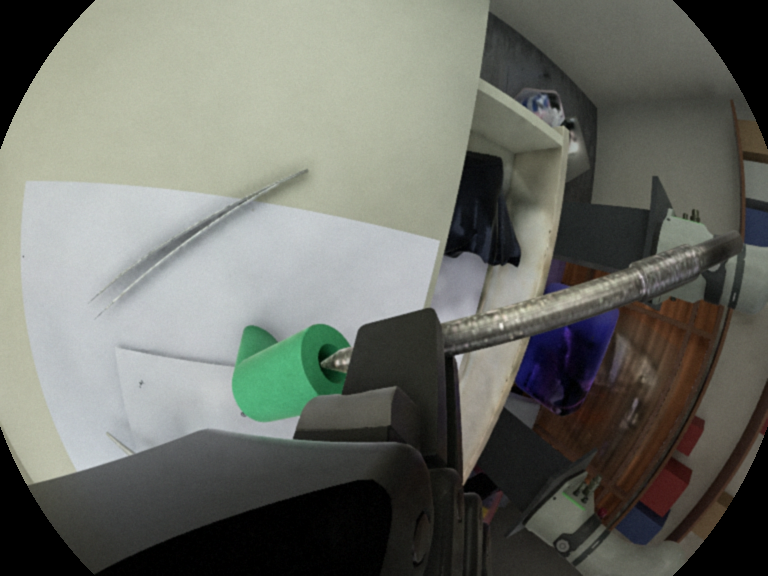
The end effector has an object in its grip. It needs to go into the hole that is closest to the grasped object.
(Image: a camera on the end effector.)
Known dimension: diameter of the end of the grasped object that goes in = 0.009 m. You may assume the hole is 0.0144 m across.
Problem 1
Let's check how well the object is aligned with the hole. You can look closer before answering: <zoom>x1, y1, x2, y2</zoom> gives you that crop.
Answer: <zoom>270, 310, 380, 420</zoom>
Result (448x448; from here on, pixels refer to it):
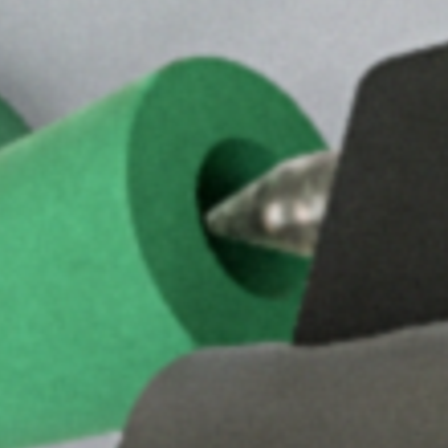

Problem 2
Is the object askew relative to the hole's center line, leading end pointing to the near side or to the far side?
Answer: near side

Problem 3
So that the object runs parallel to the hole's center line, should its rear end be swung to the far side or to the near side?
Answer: near side

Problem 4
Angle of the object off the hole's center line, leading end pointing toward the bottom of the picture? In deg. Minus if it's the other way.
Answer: -9

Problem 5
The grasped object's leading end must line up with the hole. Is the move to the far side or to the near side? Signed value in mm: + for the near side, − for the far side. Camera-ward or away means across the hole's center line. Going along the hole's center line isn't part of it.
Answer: -8.9

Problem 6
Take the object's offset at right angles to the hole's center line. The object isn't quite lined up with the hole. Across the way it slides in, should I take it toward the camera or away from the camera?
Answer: away
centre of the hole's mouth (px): (257, 217)
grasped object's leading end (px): (210, 222)
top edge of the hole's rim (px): (225, 138)
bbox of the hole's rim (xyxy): [195, 137, 312, 300]
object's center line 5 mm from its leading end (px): (265, 213)
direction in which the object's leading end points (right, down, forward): [-0.92, 0.26, 0.31]
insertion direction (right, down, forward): [-0.82, 0.42, 0.39]
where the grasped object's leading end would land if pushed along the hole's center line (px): (187, 231)
